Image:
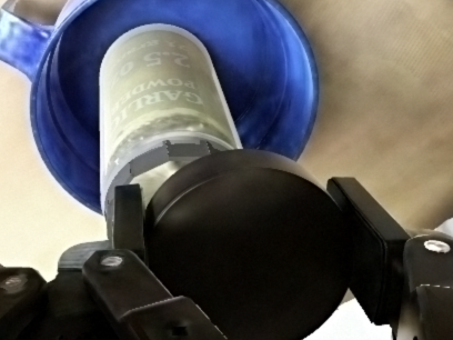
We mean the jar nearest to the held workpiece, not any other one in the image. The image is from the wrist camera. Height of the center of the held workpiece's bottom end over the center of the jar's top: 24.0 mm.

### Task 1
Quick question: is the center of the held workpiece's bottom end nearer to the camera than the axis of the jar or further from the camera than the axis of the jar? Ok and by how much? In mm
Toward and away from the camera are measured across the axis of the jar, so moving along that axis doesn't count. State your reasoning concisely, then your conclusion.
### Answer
Leading end at (238, 241), jar at (183, 221)
Gap along the axis ≈ 24.0 mm
Pushed straight on, it lands at (221, 189)
Its miss has a component of 21.2 px nearer to the camera
Scale that way ≈ 2.73 px/mm
Offset = 21.2 / 2.73 = 7.8 mm
Final answer: 7.8 mm nearer
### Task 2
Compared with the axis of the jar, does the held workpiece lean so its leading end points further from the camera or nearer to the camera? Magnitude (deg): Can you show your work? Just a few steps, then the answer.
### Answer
If it were straight, the held workpiece would be seen about 41° from end-on
It's seen about 30° from end-on
Its tail end leans 41 - 30 = 11° nearer to the camera, so its leading end points further from the camera
Final answer: 11° further
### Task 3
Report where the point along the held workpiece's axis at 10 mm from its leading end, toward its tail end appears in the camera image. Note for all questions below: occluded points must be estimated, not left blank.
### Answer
(246, 261)
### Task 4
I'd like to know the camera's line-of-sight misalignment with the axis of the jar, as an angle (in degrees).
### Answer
38
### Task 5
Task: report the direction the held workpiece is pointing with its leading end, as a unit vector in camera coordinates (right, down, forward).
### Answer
[-0.06, -0.33, 0.94]
